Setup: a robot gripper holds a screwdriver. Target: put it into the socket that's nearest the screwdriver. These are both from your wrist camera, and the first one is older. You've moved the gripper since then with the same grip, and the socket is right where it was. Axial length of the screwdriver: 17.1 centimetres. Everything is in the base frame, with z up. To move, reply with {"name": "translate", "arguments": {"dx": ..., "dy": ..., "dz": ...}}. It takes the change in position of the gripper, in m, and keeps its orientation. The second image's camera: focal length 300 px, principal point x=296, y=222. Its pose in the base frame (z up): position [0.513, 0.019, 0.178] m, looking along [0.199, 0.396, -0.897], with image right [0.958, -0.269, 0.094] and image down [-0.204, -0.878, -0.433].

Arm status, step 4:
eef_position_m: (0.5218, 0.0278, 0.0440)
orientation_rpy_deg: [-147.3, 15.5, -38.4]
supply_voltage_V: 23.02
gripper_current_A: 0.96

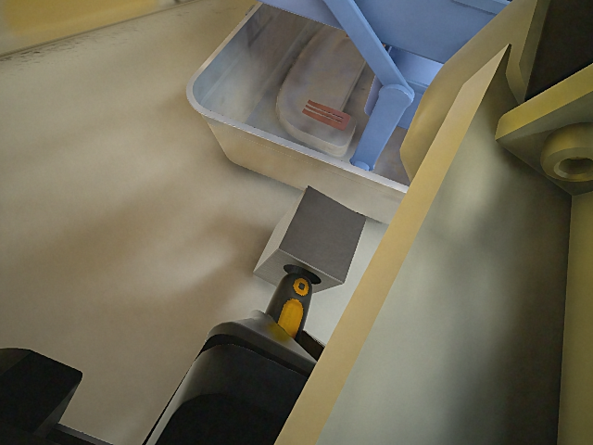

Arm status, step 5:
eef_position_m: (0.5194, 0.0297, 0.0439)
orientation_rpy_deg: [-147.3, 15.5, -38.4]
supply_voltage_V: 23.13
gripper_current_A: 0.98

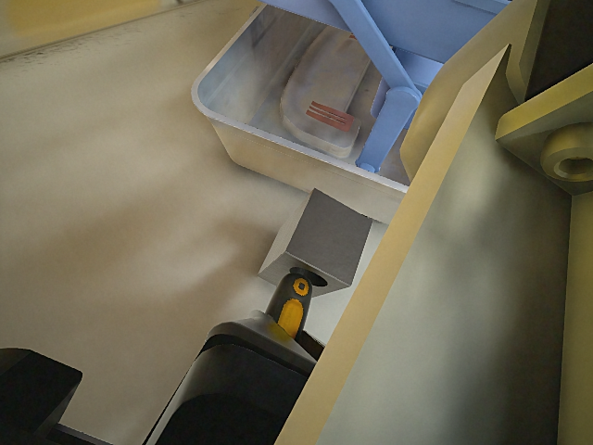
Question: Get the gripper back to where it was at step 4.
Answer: {"name": "translate", "arguments": {"dx": 0.0024, "dy": -0.0019, "dz": 0.0001}}
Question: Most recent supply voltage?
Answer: 23.13 V
